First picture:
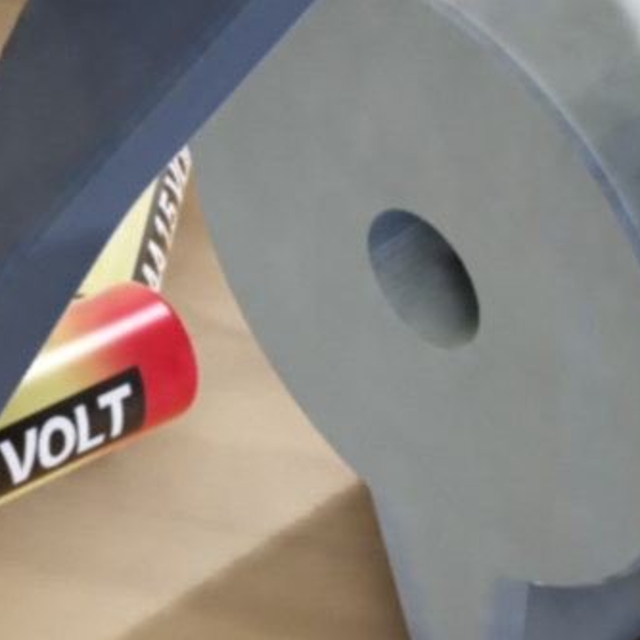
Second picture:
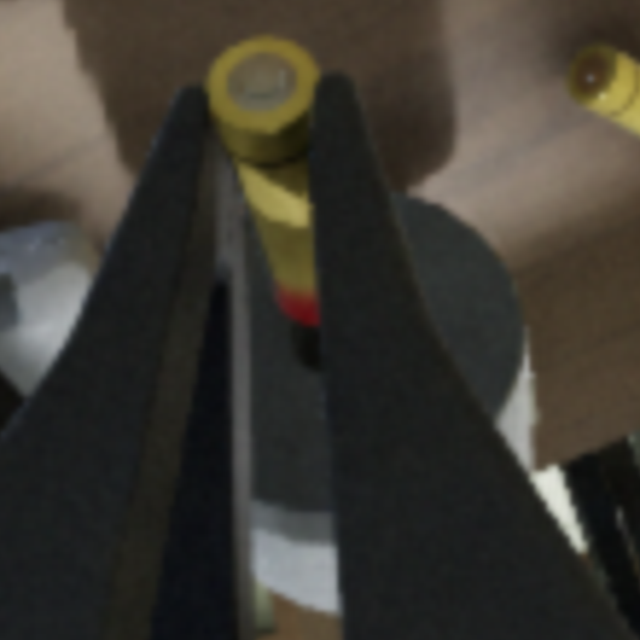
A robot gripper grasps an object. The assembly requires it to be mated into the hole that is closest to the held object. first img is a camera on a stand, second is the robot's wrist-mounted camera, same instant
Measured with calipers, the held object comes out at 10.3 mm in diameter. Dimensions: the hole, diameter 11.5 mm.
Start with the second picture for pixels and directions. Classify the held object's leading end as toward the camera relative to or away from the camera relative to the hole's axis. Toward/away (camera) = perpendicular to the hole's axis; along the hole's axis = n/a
toward

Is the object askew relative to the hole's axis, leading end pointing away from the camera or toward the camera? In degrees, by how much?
away, 7.7°

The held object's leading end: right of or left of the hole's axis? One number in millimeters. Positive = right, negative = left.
0.1

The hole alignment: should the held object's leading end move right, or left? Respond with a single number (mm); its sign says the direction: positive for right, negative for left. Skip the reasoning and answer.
-0.1
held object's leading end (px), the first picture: x=152, y=347
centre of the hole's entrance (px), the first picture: x=423, y=279
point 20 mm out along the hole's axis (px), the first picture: x=220, y=410
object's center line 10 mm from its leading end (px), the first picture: x=41, y=399
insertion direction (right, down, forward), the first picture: [0.73, -0.48, 0.48]
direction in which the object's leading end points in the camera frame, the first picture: [0.74, -0.37, 0.56]
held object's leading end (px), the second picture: x=318, y=287
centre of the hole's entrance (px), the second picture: x=331, y=335
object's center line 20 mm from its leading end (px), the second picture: x=296, y=206
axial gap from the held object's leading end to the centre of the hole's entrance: 24.8 mm
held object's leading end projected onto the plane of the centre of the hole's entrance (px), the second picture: x=346, y=385
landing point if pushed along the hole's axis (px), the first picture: x=410, y=185
